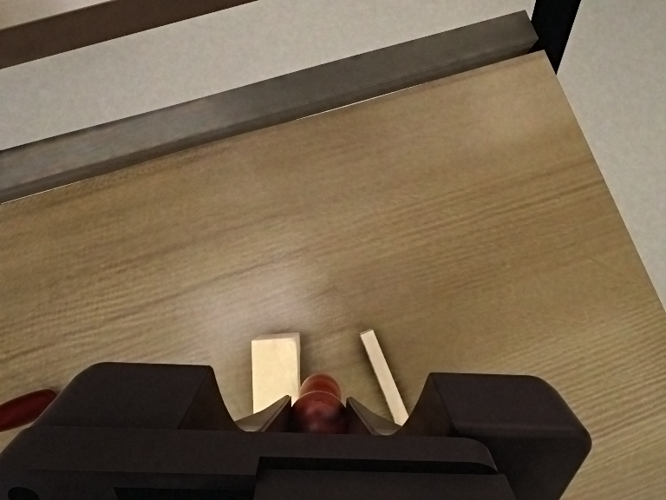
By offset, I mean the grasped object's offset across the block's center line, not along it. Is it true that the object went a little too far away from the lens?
No
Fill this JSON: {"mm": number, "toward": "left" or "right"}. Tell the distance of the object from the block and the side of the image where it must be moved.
{"mm": 26.9, "toward": "left"}
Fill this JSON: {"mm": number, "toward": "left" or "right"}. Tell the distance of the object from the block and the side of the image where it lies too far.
{"mm": 26.9, "toward": "right"}
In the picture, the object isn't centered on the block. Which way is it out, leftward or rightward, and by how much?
Rightward, 26.9 mm
